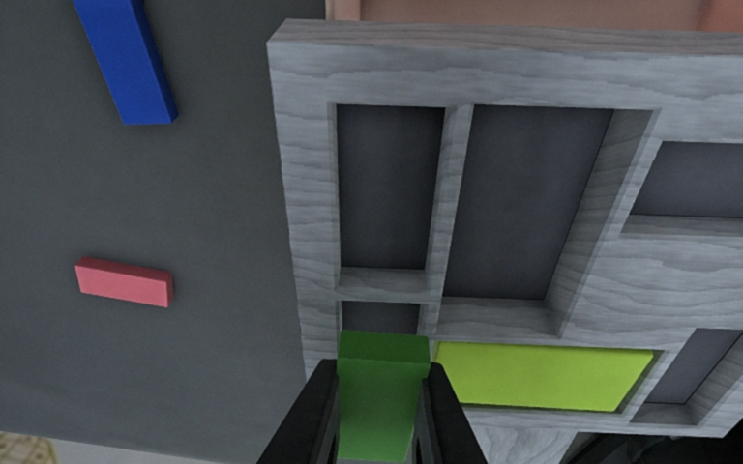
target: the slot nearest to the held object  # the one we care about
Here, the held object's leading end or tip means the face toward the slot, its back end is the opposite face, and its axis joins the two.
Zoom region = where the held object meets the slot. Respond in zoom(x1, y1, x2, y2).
zoom(260, 144, 580, 464)
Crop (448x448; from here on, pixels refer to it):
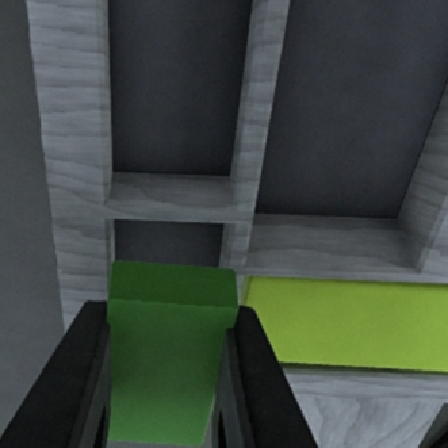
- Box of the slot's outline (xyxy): [108, 220, 233, 370]

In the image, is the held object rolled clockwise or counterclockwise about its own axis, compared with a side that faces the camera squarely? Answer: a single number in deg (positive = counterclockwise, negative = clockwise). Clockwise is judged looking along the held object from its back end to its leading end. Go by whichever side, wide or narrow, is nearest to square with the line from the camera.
-4.0
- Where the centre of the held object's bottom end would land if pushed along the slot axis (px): [164, 280]
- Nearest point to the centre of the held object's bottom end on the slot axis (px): [164, 365]
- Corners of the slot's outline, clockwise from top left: [108, 220], [233, 225], [211, 370], [112, 365]

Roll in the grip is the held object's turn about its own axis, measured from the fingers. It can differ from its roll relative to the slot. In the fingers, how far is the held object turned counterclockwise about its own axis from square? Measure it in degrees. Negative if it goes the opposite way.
-2.4

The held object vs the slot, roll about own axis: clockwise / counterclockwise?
Clockwise

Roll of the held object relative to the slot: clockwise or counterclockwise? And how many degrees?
Clockwise, 2.9°
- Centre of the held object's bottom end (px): [162, 342]

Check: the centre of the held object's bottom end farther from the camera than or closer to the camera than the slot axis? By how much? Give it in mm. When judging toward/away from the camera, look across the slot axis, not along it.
Closer, 7.1 mm

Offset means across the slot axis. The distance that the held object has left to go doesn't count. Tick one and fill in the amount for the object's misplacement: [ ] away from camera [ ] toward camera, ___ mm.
Toward camera, 7.1 mm
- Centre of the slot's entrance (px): [165, 303]
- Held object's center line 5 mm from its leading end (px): [161, 369]
